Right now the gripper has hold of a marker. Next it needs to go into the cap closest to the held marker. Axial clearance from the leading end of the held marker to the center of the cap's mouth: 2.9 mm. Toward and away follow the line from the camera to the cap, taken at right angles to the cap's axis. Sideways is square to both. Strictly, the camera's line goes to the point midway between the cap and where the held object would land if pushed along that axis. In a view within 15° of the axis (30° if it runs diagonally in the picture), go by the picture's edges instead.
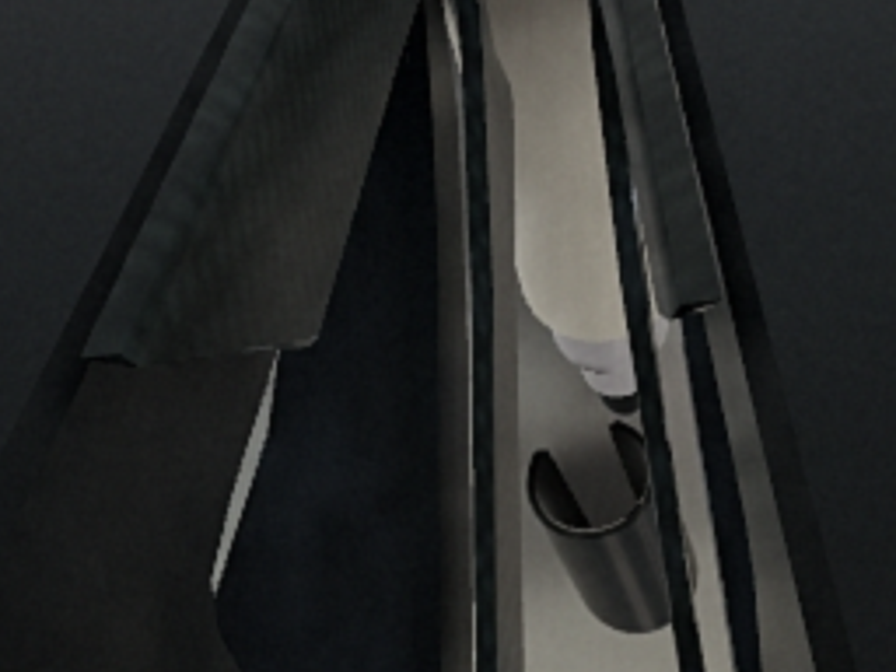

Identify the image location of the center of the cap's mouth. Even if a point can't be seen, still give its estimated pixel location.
[590, 474]
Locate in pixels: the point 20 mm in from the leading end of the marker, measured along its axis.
[601, 275]
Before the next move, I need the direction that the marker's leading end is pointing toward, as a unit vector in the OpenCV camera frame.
[0.07, 0.46, 0.88]
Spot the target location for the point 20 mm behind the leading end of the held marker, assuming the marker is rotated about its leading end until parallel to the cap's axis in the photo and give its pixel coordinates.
[573, 277]
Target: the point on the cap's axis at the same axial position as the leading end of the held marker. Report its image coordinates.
[583, 458]
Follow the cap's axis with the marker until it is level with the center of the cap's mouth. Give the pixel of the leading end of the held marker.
[634, 426]
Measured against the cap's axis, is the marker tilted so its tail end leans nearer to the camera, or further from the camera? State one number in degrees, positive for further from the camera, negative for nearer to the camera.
-2
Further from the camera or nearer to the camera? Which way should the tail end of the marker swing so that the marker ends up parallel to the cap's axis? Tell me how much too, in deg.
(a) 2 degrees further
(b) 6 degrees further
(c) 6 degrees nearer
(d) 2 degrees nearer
a
